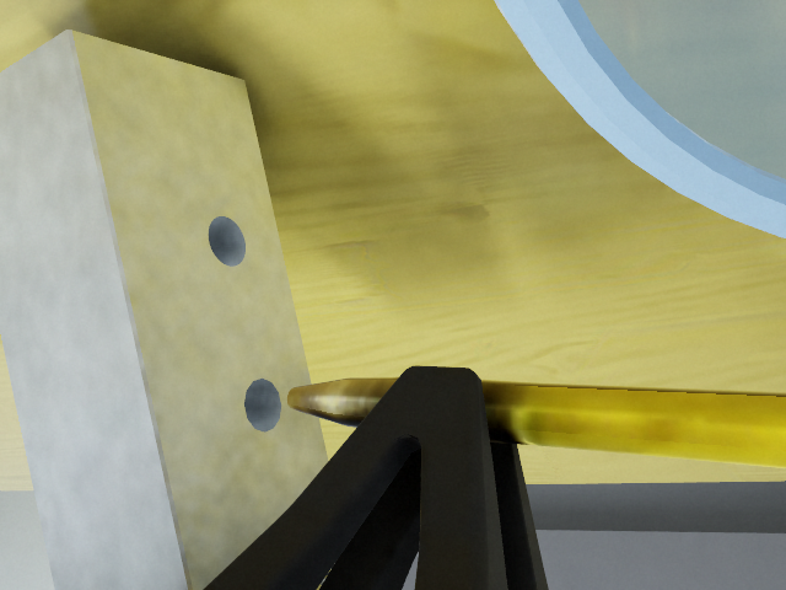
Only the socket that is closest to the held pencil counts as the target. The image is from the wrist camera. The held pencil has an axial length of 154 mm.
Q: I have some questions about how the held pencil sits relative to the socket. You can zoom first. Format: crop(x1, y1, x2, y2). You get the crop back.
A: crop(190, 300, 400, 510)
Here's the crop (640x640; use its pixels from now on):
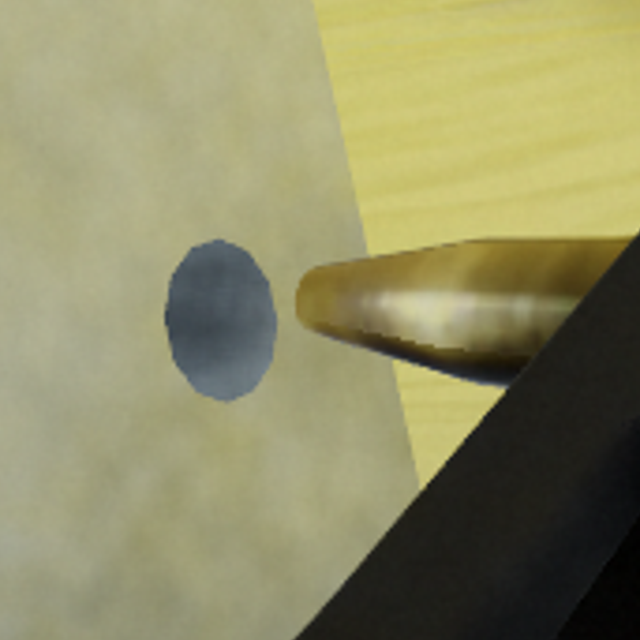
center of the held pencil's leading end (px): (318, 299)
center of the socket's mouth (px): (222, 320)
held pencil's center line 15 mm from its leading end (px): (481, 309)
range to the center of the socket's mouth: 15.9 cm
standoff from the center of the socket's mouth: 12.7 mm
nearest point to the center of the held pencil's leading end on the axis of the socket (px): (352, 299)
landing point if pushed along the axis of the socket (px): (187, 320)
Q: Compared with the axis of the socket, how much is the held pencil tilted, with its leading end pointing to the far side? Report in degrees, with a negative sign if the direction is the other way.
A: 5
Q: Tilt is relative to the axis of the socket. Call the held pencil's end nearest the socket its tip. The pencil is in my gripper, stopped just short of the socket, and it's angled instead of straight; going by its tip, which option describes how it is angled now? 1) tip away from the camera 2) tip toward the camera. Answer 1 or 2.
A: 1
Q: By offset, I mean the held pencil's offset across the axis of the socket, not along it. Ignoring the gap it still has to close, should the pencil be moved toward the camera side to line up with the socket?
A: No
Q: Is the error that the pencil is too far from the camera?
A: No
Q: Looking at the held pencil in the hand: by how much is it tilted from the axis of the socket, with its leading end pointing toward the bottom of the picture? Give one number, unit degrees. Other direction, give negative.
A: -9
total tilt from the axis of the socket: 10°
